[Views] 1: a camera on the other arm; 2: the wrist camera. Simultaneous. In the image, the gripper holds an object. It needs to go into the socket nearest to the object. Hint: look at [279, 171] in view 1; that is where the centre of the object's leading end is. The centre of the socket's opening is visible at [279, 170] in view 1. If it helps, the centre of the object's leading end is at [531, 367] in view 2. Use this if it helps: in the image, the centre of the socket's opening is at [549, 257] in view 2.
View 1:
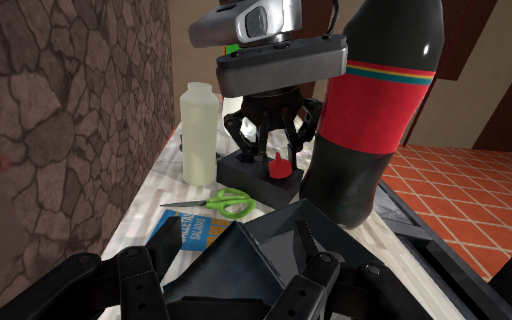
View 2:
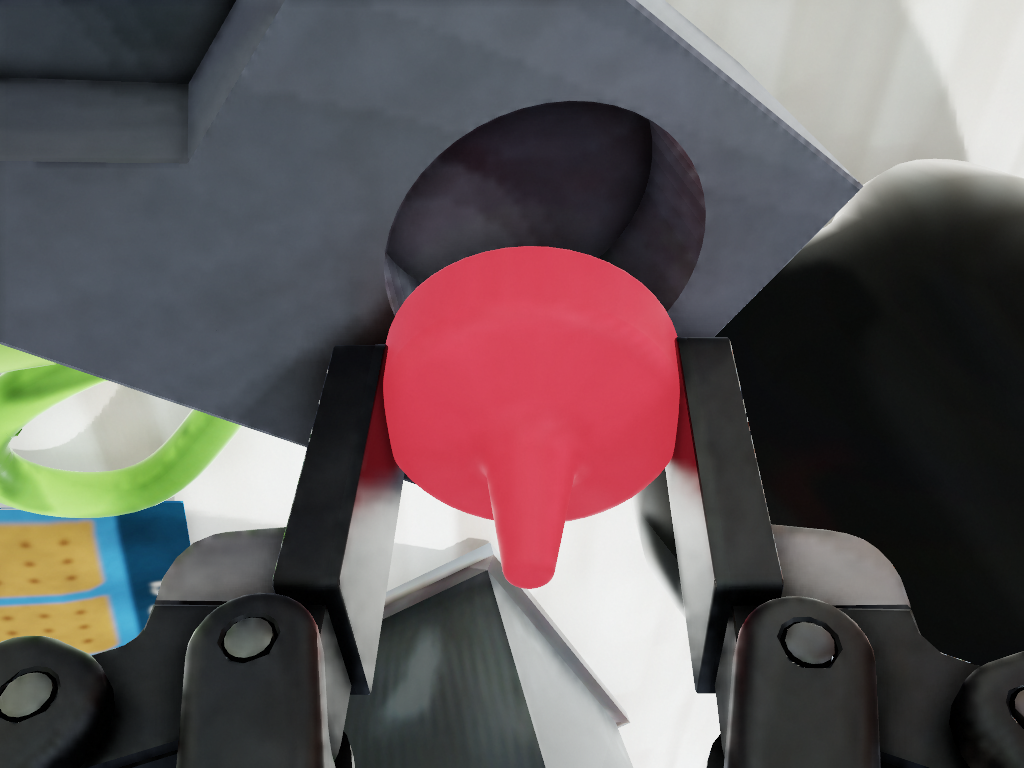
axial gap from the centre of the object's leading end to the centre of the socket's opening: 6.4 mm
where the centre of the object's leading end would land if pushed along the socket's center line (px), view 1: [278, 174]

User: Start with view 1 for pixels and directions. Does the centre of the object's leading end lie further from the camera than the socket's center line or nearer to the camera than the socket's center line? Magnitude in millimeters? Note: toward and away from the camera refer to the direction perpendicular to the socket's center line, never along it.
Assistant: 13.4 mm nearer

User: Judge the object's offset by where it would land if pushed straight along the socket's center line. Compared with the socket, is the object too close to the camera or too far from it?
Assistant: Too close
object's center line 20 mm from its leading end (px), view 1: [278, 160]
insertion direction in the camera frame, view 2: [-0.24, -0.65, 0.72]

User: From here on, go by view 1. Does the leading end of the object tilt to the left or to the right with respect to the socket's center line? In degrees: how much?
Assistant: 14° right

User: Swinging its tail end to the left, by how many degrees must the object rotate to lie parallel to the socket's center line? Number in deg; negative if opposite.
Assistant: -14
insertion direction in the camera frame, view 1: [-0.12, 0.88, 0.47]
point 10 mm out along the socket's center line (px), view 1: [280, 165]

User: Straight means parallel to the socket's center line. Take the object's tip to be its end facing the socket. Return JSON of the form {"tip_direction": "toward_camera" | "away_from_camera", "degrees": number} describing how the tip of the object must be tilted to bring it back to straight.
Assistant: {"tip_direction": "toward_camera", "degrees": 5}

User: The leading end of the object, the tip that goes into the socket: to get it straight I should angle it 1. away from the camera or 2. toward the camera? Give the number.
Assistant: 2
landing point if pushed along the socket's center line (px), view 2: [520, 337]
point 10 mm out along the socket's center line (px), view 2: [571, 302]
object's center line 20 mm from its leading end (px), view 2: [530, 478]

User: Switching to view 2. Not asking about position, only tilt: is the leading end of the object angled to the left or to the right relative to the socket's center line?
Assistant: right

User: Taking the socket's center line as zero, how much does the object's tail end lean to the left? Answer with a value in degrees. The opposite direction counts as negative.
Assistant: 15
